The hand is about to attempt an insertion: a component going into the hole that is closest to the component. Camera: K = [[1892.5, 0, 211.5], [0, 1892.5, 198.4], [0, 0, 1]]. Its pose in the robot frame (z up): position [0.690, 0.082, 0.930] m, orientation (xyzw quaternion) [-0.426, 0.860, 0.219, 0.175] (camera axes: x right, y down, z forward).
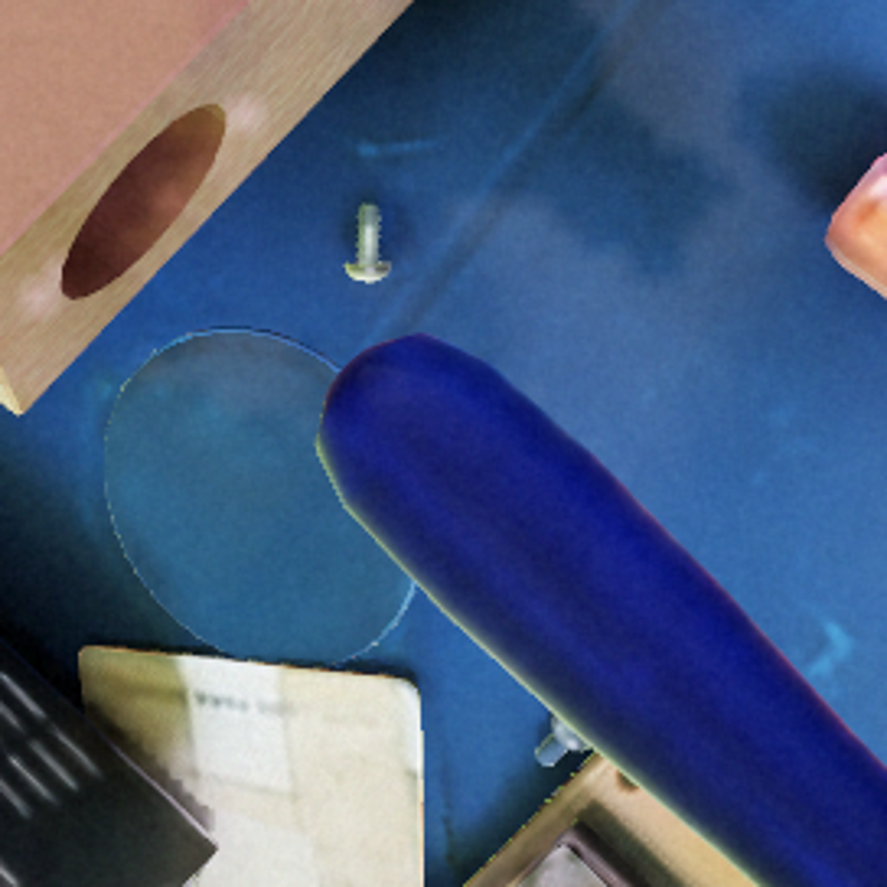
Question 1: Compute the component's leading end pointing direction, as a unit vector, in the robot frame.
[0.94, 0.30, -0.15]
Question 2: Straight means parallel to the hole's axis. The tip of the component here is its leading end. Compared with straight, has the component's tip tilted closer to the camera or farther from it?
Farther from the camera.
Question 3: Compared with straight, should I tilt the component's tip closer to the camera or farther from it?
Closer to the camera.
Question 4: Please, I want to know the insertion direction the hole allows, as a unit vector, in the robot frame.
[0.95, 0.31, 0.00]
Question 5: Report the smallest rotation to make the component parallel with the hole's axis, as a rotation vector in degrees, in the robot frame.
[3, -8, 0]
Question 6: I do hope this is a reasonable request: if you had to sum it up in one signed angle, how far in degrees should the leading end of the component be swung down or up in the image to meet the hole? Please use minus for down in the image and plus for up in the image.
-5°
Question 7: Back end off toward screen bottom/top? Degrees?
Toward screen bottom, 5°
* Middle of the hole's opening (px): (145, 202)
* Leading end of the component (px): (353, 373)
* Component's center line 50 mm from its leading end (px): (770, 777)
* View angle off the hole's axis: 73°
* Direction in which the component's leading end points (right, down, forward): [-0.66, -0.64, 0.39]
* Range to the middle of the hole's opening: 18.4 cm
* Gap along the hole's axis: 26.4 mm
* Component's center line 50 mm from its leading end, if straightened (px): (798, 738)
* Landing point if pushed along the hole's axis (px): (145, 202)
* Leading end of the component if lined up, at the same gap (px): (353, 373)
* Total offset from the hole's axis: 0.1 mm
